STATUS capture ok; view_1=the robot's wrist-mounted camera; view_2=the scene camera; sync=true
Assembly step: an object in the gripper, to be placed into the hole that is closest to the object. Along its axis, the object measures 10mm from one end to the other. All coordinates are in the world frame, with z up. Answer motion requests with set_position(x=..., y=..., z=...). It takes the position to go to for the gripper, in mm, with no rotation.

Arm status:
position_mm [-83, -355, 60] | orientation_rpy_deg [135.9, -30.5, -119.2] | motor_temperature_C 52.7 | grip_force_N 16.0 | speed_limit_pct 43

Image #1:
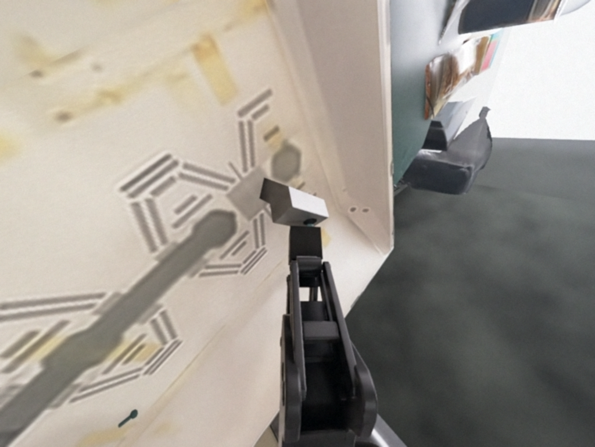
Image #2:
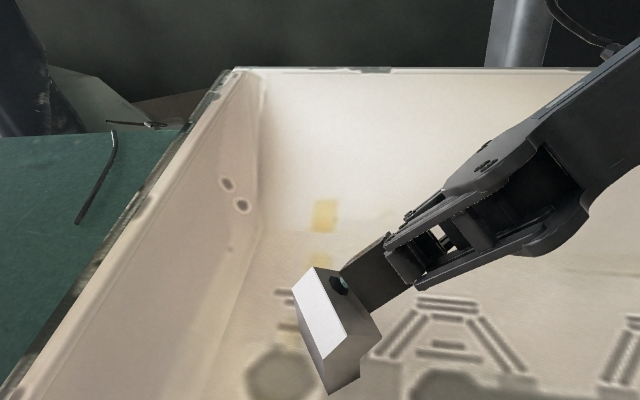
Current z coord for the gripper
60
